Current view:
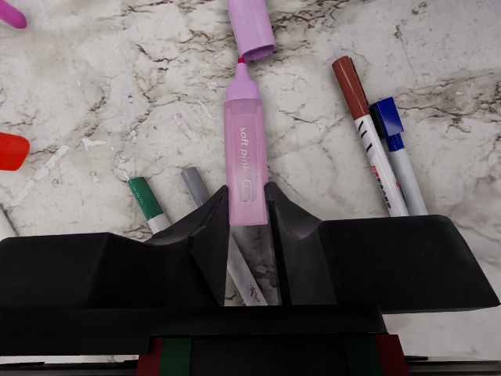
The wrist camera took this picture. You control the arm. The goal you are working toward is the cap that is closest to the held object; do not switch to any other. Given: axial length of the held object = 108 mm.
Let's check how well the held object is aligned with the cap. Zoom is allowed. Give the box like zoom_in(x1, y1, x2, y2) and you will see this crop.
zoom_in(190, 20, 300, 130)
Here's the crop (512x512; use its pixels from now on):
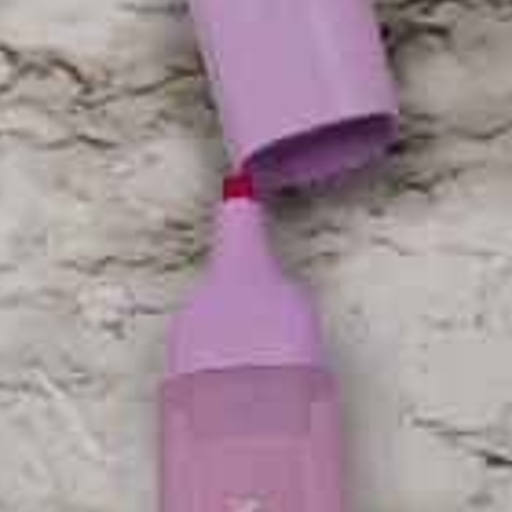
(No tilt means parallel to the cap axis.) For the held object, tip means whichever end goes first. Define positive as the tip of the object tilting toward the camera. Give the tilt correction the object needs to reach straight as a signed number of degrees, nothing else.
9
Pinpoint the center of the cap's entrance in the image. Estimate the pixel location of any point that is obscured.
(319, 153)
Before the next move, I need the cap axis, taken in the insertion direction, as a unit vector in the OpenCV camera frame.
[-0.27, -0.96, -0.05]
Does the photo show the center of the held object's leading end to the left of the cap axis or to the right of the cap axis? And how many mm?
left, 12 mm
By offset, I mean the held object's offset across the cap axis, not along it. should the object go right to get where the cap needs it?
yes
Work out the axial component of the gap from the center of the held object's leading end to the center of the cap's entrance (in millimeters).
0 mm
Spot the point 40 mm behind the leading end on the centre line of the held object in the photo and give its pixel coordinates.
(251, 451)
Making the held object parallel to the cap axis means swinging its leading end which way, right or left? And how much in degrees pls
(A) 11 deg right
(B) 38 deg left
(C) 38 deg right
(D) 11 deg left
D
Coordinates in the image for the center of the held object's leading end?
(236, 173)
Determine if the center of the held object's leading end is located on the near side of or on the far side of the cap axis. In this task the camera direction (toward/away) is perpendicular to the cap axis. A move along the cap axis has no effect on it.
near side
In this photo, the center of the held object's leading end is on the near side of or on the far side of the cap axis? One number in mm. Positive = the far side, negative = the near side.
-3
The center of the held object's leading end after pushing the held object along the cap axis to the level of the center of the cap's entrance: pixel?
(235, 170)
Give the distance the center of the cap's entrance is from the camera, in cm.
17.9 cm
